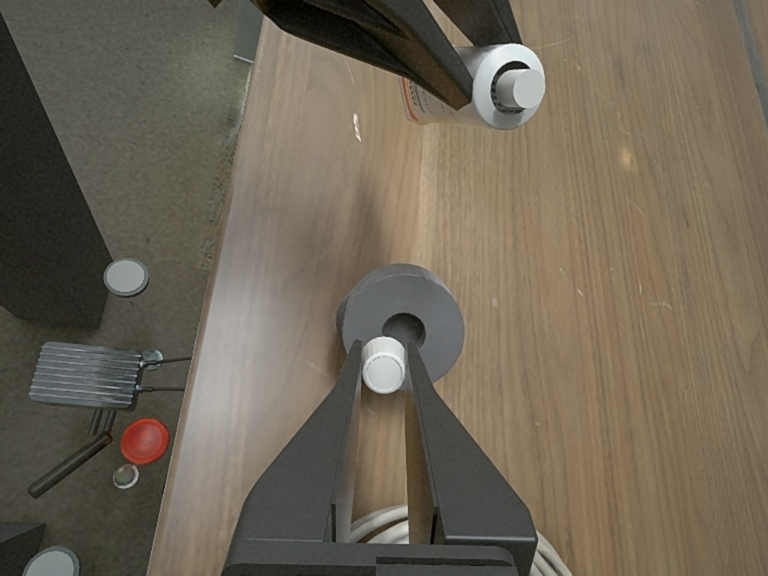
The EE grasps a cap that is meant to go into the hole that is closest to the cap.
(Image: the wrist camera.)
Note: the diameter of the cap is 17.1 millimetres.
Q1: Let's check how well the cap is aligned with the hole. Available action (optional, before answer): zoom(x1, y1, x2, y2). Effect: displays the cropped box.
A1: zoom(320, 280, 460, 420)
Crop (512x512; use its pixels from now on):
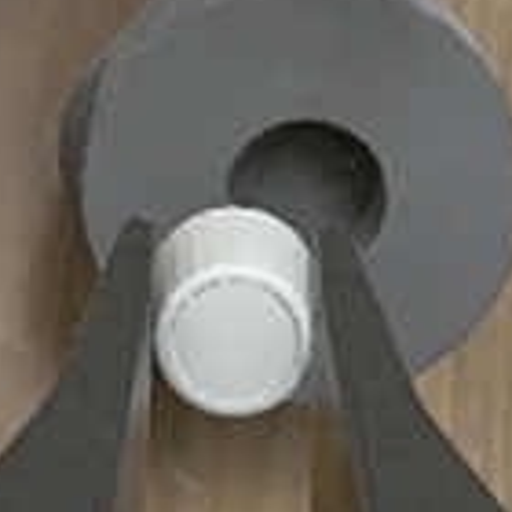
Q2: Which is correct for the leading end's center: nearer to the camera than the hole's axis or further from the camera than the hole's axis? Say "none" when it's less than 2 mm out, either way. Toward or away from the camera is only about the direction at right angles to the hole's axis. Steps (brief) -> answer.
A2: Leading end at [233, 288], hole at [305, 198]
Gap along the axis ≈ 35.0 mm
Pushed straight in, it lands at [228, 180]
Its miss has a component of 26.7 px nearer to the camera
Scale that way ≈ 7.92 px/mm
Offset = 26.7 / 7.92 = 3.4 mm
Final answer: nearer
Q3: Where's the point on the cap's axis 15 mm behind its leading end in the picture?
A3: [234, 335]
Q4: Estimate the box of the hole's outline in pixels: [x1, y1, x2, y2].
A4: [223, 119, 388, 276]
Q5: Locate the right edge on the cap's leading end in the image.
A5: [317, 279]
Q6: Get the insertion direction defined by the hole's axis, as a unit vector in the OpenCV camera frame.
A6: [-0.02, -0.23, 0.97]
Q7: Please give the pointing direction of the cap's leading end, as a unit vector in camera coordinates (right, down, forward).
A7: [-0.01, -0.14, 0.99]
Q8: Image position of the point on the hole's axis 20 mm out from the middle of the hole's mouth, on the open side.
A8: [315, 257]
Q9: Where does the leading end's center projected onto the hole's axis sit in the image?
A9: [324, 310]
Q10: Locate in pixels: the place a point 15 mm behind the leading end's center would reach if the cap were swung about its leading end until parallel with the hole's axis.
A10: [235, 348]
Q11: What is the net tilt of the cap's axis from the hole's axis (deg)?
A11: 5°
